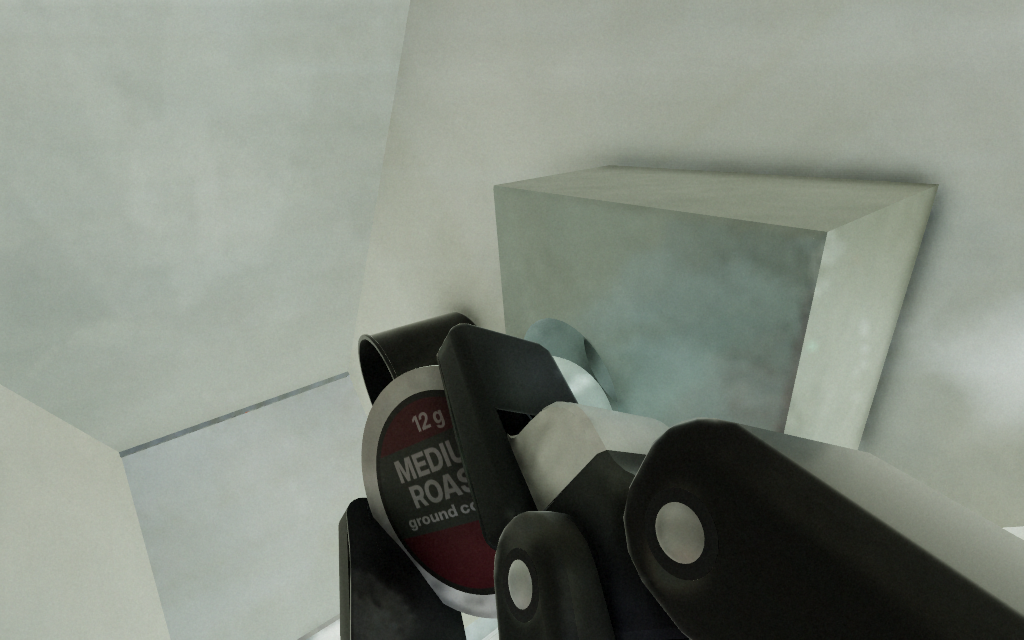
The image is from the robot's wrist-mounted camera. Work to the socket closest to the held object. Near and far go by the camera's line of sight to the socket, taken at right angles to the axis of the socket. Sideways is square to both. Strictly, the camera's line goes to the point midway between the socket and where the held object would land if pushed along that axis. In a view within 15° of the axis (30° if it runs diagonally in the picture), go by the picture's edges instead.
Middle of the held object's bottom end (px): [552, 418]
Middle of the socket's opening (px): [564, 386]
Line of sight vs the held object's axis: 32.4°
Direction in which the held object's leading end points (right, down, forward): [0.51, -0.13, 0.85]
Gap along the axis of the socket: 9 mm
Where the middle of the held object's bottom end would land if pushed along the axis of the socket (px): [576, 406]
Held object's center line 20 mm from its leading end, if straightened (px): [492, 451]

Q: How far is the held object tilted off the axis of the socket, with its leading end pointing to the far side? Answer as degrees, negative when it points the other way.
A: 27.8

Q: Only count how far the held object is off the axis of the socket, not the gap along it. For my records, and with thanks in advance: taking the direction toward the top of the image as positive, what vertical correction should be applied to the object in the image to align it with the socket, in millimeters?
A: +6 mm

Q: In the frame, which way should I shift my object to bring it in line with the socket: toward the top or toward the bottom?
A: top

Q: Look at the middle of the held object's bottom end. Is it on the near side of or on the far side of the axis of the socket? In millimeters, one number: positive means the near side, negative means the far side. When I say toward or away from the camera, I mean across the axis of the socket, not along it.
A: 1
